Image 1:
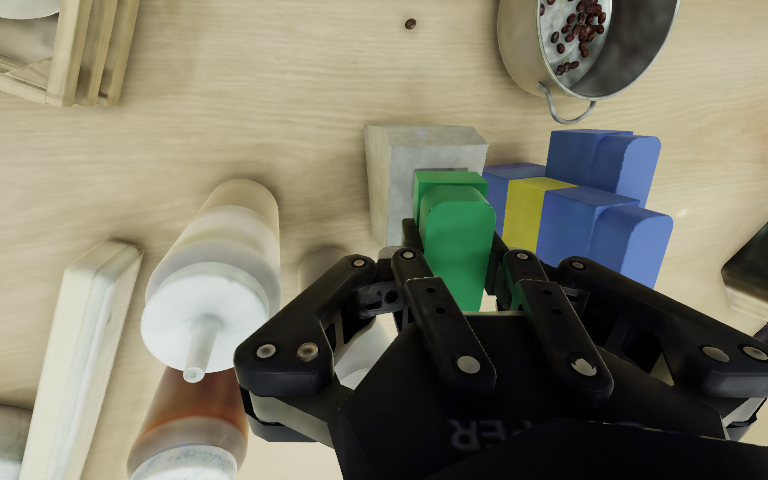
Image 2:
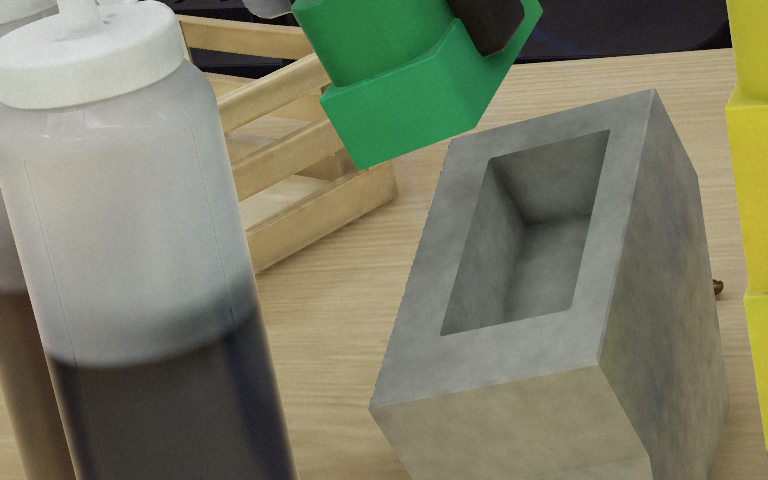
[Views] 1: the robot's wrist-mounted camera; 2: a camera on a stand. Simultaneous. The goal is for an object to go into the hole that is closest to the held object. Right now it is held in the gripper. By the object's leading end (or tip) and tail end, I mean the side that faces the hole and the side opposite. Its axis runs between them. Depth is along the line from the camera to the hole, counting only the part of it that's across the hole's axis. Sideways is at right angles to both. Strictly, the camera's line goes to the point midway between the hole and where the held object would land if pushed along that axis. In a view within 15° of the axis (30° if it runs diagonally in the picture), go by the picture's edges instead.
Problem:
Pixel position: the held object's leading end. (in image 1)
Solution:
[440, 229]

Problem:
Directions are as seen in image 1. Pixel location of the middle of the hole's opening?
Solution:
[434, 214]

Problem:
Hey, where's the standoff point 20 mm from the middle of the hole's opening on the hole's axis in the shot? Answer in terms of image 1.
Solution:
[441, 232]

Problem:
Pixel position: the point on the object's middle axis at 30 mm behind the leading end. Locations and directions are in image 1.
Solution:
[451, 257]

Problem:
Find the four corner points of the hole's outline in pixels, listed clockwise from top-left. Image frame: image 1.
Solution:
[413, 168], [468, 167], [451, 251], [405, 253]

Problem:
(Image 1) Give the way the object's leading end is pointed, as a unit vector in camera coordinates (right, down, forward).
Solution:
[-0.01, -0.45, 0.89]

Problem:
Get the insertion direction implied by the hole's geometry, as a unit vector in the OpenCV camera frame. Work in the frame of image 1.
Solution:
[-0.11, -0.62, 0.78]

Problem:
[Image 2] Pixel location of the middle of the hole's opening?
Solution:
[527, 229]

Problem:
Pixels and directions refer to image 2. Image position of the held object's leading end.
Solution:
[454, 88]

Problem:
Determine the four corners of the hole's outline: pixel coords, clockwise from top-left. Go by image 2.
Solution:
[489, 158], [610, 128], [570, 309], [438, 336]

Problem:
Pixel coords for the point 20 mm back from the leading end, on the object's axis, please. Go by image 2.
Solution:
[413, 14]

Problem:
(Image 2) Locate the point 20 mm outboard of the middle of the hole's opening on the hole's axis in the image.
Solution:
[492, 166]

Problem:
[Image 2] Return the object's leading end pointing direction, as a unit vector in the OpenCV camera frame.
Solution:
[0.47, 0.82, 0.32]

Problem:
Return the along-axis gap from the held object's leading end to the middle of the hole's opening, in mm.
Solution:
34.5 mm

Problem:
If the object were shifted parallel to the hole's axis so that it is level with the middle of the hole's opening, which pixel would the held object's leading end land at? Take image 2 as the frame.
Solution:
[514, 197]

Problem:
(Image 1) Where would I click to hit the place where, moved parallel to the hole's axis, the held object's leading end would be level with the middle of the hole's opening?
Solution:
[427, 195]

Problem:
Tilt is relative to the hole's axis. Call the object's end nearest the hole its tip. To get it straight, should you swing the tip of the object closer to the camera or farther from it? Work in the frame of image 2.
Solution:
farther

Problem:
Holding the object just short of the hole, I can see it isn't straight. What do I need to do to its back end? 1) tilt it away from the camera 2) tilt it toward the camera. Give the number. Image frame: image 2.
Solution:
2

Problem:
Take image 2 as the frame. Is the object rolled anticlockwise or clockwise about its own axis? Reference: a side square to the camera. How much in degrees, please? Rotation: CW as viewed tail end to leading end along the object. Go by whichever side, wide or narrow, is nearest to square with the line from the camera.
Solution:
clockwise, 26.8°

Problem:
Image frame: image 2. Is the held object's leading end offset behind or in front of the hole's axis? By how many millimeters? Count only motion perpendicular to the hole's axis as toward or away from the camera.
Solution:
behind, 15.0 mm

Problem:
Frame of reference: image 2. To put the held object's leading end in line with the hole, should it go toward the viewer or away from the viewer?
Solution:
toward

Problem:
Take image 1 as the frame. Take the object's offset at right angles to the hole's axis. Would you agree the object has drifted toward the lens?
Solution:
Yes

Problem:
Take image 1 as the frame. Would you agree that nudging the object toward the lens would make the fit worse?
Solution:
Yes
